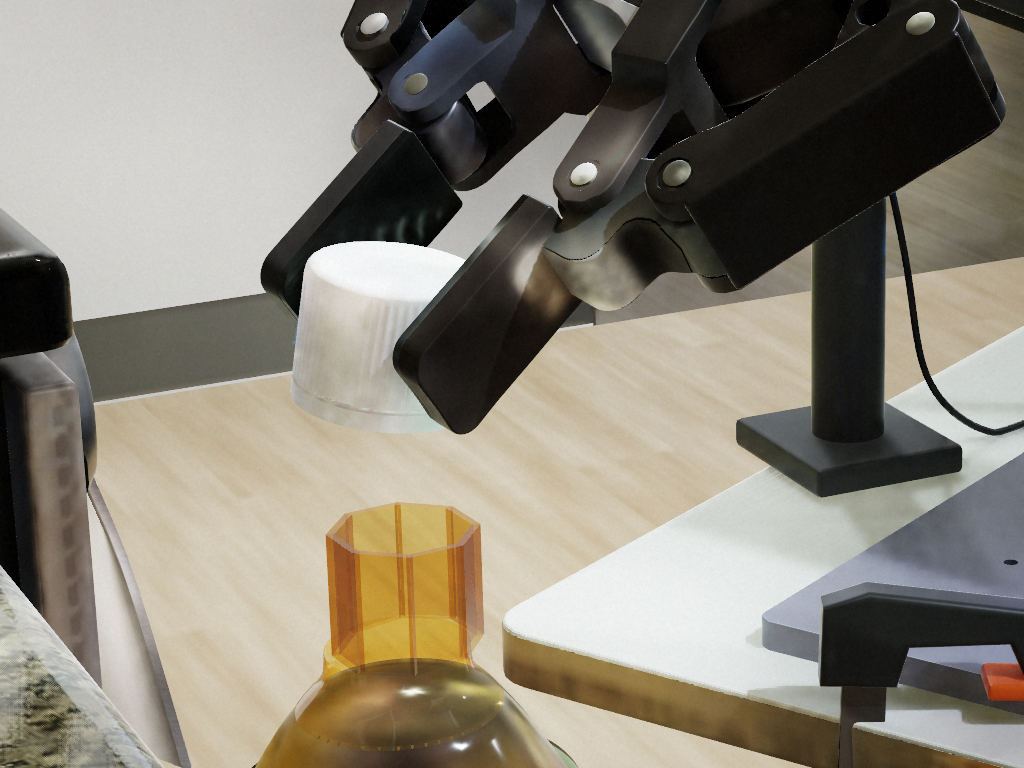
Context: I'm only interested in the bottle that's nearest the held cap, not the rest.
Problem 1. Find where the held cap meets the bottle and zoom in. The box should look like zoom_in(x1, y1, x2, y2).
zoom_in(150, 210, 650, 710)
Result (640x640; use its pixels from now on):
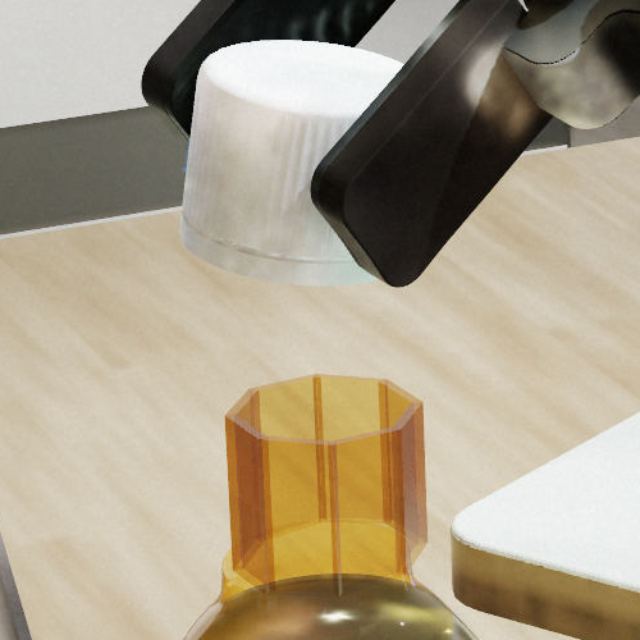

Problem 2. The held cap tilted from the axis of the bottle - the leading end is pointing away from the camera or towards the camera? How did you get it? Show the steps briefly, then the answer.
If it were straight, the held cap would be seen about 71° from end-on
It's seen about 69° from end-on
Its back end leans 71 - 69 = 2° towards the camera, so its leading end points away from the camera
=> Away

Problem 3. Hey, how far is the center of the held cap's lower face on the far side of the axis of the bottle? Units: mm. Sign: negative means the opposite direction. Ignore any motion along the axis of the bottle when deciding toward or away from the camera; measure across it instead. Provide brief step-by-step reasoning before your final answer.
Leading end at (296, 244), bottle at (323, 408)
Gap along the axis ≈ 21.4 mm
Pushed straight on, it lands at (302, 391)
Its miss has a component of 18.2 px away from the camera
Scale that way ≈ 2.65 px/mm
Offset = 18.2 / 2.65 = 6.9 mm
=> 6.9

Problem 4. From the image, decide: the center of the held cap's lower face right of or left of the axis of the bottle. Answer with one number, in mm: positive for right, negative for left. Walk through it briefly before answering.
Leading end at (296, 244), bottle at (323, 408)
Gap along the axis ≈ 21.4 mm
Pushed straight on, it lands at (302, 391)
Its miss has a component of 20.2 px left
Scale that way ≈ 7.34 px/mm
Offset = 20.2 / 7.34 = 2.8 mm
=> -2.8

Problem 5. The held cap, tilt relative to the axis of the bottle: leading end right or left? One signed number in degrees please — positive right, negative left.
-8

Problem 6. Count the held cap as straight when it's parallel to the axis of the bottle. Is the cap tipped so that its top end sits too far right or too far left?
right

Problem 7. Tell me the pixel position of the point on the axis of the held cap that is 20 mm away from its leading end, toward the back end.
(310, 104)

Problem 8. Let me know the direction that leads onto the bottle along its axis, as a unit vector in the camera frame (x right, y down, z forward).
[0.03, 0.95, 0.32]

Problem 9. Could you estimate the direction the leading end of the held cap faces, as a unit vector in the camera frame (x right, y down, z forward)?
[-0.11, 0.93, 0.34]

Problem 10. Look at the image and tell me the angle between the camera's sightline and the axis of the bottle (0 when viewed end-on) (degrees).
69 degrees

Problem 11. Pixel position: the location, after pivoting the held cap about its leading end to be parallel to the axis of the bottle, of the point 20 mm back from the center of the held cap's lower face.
(289, 102)
